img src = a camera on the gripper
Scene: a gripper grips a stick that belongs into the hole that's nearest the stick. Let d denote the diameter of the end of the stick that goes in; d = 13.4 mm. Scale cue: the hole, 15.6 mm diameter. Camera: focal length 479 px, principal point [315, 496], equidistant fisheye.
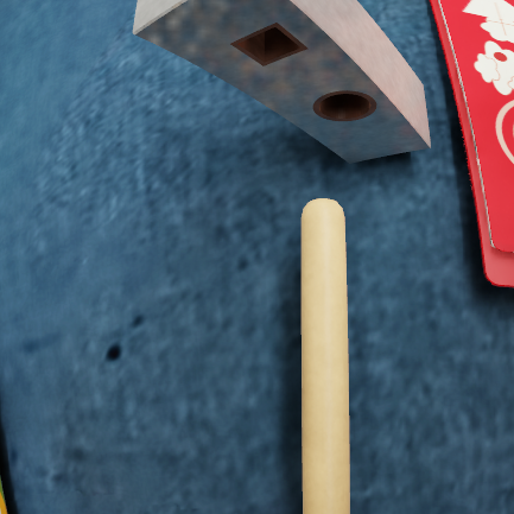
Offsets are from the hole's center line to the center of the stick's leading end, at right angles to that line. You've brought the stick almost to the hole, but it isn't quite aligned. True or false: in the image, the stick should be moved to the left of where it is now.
False
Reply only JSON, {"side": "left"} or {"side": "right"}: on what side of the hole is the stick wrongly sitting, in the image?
{"side": "left"}
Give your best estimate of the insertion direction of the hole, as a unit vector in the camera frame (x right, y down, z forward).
[-0.04, -0.97, -0.25]
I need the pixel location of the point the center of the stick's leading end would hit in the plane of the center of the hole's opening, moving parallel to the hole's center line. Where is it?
[318, 120]
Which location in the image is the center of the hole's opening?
[344, 106]
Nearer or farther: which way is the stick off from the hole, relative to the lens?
Farther
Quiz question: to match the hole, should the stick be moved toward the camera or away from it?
Toward it
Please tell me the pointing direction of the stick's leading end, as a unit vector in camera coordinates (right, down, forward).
[-0.01, -0.97, -0.24]
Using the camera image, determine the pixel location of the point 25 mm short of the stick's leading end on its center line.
[323, 276]
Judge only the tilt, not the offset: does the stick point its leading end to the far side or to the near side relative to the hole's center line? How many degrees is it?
0°
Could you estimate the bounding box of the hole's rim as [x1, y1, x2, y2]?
[318, 93, 370, 118]
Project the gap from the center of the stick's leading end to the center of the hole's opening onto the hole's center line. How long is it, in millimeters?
30.1 mm
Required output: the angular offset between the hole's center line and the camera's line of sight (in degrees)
58
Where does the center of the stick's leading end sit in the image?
[322, 200]
